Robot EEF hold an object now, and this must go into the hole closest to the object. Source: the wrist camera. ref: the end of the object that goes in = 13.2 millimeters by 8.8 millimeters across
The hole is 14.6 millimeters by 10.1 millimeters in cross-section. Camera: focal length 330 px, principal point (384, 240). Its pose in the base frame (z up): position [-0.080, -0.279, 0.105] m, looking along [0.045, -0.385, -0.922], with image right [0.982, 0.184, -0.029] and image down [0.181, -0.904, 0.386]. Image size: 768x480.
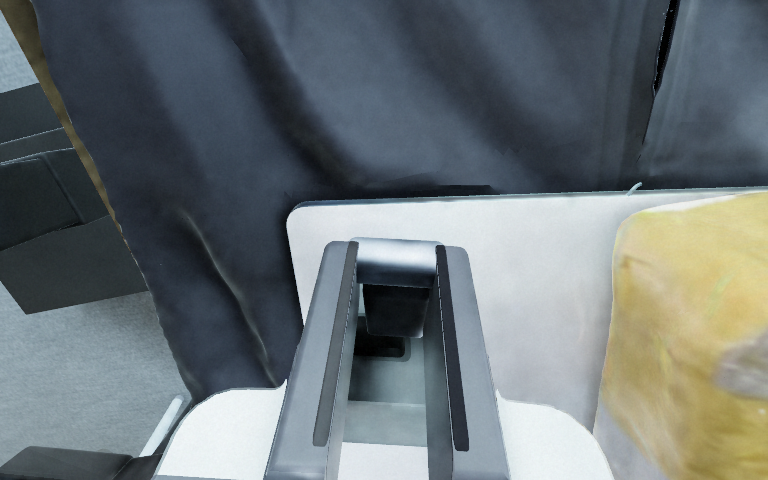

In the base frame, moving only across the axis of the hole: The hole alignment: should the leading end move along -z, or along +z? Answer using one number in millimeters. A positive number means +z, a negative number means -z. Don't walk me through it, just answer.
+3.2
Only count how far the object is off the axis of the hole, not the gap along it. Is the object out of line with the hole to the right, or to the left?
right
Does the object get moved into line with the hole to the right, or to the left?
left
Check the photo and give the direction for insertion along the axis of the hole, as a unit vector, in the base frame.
[0.17, -0.92, -0.36]
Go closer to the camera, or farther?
Closer.
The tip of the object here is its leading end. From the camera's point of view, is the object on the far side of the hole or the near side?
The far side
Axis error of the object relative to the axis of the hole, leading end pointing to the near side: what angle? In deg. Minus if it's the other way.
-2
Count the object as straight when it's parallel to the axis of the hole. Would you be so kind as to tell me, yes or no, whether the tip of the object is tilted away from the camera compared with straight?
Yes
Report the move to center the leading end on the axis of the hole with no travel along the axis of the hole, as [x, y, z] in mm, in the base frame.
[-4.8, -2.1, 3.2]
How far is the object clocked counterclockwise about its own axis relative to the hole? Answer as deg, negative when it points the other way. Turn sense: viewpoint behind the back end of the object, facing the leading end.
-1
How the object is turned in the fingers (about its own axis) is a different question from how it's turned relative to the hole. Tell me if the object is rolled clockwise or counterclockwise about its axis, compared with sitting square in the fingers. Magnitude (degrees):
clockwise, 1°
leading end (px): (395, 322)
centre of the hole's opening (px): (373, 335)
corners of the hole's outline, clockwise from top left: (344, 315), (405, 318), (404, 357), (338, 354)
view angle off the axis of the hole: 30°
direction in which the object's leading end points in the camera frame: [0.01, 0.70, 0.71]
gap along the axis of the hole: 0.2 mm
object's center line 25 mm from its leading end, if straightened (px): (397, 247)
